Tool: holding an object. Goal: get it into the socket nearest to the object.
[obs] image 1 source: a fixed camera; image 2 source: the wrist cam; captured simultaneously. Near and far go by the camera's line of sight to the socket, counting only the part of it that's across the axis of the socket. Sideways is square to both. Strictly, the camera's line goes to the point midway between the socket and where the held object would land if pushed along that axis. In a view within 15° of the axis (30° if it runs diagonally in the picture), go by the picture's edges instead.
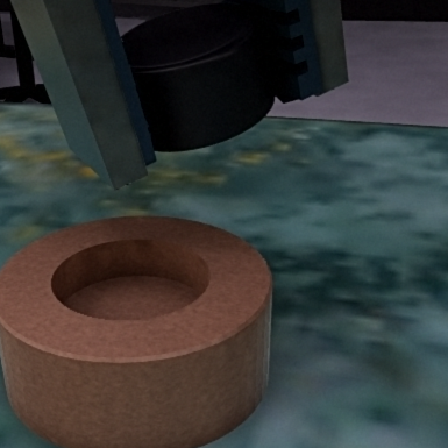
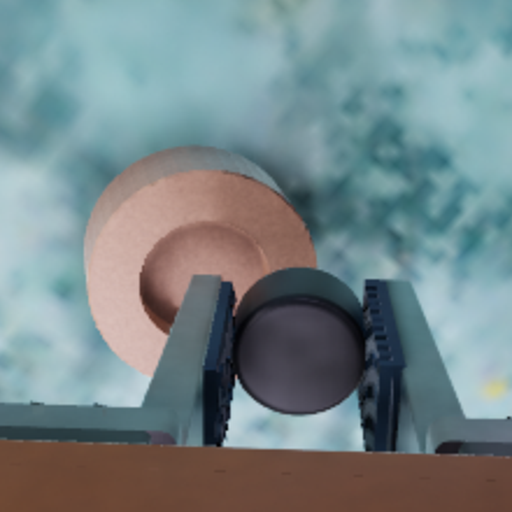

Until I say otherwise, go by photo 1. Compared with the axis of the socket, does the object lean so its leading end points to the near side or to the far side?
far side
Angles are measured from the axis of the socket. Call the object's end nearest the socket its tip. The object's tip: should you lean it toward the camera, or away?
toward
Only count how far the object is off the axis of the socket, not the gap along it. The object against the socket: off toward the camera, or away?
away
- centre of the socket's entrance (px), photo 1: (130, 276)
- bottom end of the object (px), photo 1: (198, 112)
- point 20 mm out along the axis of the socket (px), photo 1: (123, 174)
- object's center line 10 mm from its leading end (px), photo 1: (185, 57)
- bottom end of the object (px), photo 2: (299, 327)
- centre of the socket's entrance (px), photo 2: (205, 284)
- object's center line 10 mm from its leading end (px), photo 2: (299, 350)
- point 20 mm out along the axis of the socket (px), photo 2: (220, 321)
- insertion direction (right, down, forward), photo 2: [-0.20, -0.45, 0.87]
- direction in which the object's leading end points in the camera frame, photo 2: [0.04, -0.47, 0.88]
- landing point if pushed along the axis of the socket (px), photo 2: (270, 276)
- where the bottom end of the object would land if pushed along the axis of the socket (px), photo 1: (200, 255)
